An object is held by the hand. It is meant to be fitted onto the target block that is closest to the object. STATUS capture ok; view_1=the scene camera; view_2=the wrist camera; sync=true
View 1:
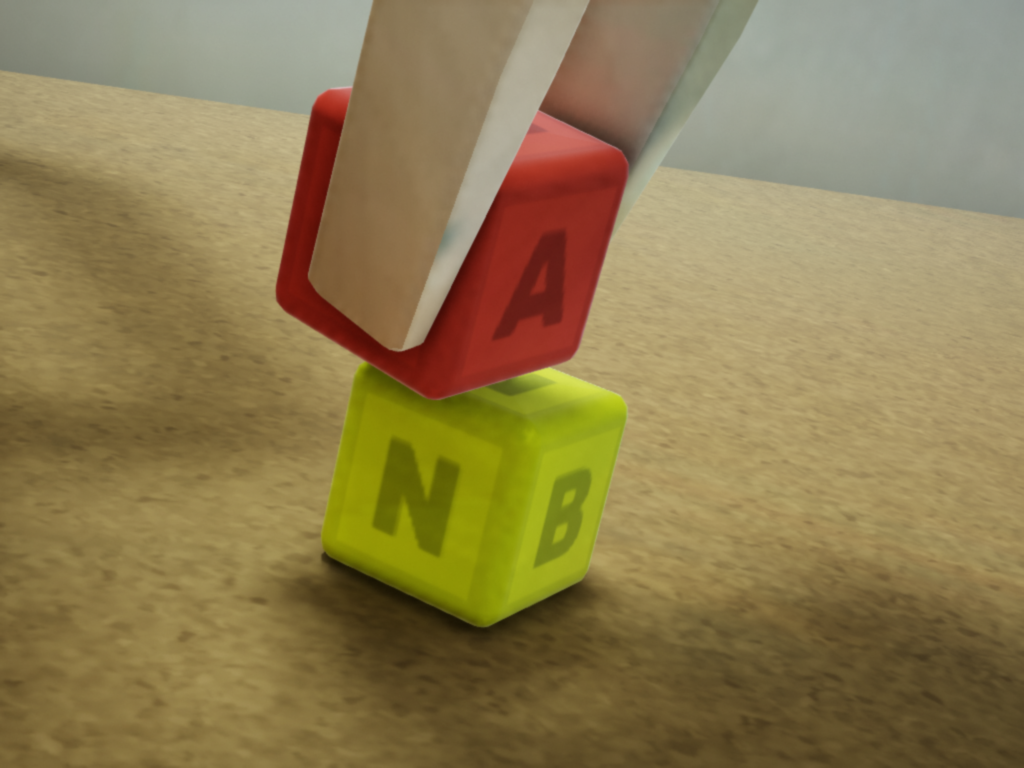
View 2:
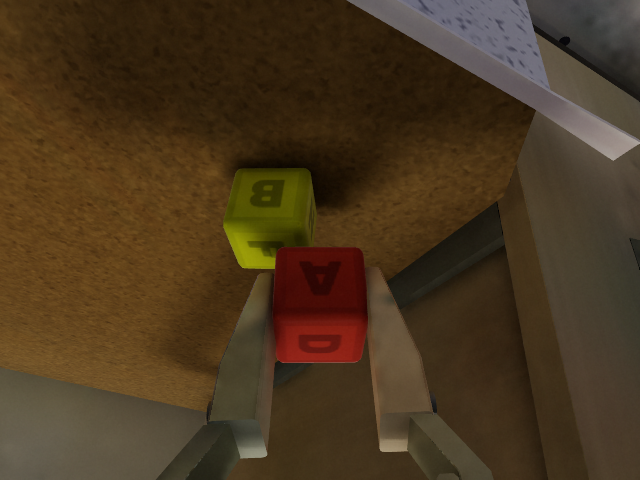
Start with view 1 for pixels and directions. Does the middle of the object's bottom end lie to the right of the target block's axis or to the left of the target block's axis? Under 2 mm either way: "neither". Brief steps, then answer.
Leading end at (424, 337), target block at (498, 375)
Gap along the axis ≈ 8.7 mm
Pushed straight on, it lands at (412, 392)
Its miss has a component of 80.0 px to the left
Scale that way ≈ 6.51 px/mm
Offset = 80.0 / 6.51 = 12.3 mm
=> Left
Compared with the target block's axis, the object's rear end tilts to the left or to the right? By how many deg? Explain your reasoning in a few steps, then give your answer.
Leading end at (424, 337)
10 mm back along its center line: (439, 276)
If it were straight, that would be at (438, 273)
The difference has a component of 1.8 px to the right
At about 6.89 px/mm, that's 1.8 / 6.89 = 0.3 mm
Its rear end leans asin(0.3 / 10) = 2° that way, so its leading end points to the left
=> Right, 2°
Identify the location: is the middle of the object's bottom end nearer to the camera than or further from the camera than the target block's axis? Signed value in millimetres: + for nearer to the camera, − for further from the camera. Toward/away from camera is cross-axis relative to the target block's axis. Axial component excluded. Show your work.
View 1: leading end at (424, 337), target block at (498, 375)
View 2: leading end at (318, 270), target block at (268, 250)
Let g be the gap along the axis, d the offset away from view 1's camera, and s the offset to the right in view 1
s ≈ -12.3 mm
In view 1 it looks 2.9 mm out along the axis: 0.96 g + 0.28 d + 0.01 s = 2.9
In view 2 it looks 22.0 mm across the axis (right is positive): -0.7 d - 0.71 s = 22.0
Solving: g = 8.7 mm, d = -19.0 mm
=> 19.0
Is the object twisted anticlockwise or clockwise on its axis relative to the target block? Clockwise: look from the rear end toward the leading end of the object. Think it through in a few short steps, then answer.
Across its leading end, its midline runs from (346, 291) to (507, 387)
Matched to the target block, that would run from (338, 293) to (515, 384)
So it's rolled about 7° clockwise
=> Clockwise
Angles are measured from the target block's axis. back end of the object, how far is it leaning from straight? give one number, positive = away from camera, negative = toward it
-8°
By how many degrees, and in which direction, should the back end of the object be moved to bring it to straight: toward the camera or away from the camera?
8°, away from the camera
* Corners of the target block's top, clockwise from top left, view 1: (359, 355), (468, 331), (631, 394), (532, 426)
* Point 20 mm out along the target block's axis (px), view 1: (526, 255)
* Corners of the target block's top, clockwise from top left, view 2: (222, 227), (300, 227), (309, 271), (240, 269)
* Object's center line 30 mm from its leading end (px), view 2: (320, 333)
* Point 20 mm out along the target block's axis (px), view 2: (261, 290)
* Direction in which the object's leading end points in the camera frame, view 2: [-0.02, -0.75, 0.66]
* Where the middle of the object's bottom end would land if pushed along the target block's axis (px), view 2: (320, 253)
